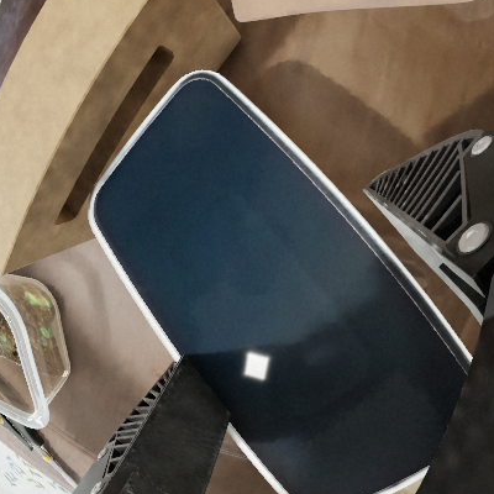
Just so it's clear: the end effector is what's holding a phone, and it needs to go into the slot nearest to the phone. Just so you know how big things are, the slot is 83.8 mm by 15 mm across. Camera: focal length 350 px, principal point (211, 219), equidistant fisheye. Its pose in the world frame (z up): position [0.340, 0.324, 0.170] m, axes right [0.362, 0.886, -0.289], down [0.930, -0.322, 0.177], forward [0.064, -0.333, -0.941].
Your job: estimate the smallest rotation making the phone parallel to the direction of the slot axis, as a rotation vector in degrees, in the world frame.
[-8, 14, 7]
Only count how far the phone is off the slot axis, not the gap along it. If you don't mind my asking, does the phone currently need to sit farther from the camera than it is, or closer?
closer
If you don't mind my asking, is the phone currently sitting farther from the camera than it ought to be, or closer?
farther
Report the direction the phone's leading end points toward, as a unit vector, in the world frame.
[-0.88, -0.39, -0.28]
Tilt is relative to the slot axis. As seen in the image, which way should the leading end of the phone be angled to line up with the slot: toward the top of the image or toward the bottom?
bottom
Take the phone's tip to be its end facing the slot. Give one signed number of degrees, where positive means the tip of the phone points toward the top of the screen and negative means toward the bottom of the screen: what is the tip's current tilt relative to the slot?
11.3
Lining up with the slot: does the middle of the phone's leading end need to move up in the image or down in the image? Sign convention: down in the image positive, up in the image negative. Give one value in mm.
+8.5
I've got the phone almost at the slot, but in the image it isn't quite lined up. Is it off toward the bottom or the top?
top
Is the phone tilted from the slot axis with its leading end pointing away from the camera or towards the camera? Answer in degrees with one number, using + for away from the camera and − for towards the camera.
+13.6
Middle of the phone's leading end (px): (139, 138)
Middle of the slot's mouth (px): (109, 141)
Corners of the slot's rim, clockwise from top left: (160, 43), (176, 54), (74, 219), (53, 226)
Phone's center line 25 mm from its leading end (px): (172, 181)
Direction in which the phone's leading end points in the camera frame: [-0.58, -0.74, 0.34]
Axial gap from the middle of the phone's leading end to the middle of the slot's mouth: 6.2 mm
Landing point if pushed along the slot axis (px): (128, 129)
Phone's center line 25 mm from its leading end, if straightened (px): (186, 176)
